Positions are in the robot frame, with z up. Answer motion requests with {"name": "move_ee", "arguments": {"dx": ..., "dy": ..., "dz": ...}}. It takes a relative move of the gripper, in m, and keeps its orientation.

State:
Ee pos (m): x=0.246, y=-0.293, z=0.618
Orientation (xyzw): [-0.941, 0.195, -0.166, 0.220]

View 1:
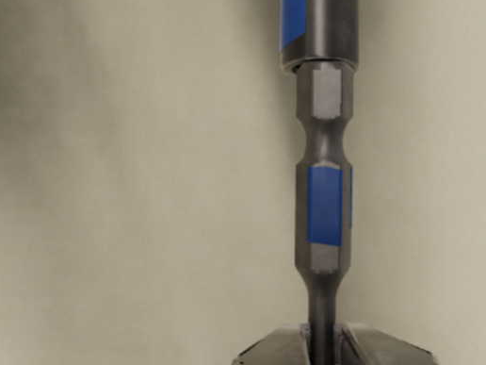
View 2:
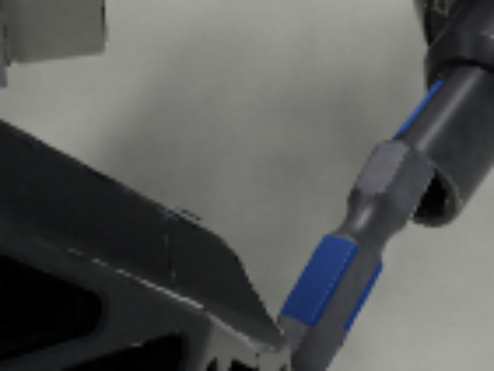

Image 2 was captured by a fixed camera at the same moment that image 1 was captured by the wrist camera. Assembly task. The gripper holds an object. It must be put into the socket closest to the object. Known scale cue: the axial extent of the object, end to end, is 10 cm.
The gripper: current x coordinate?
0.246
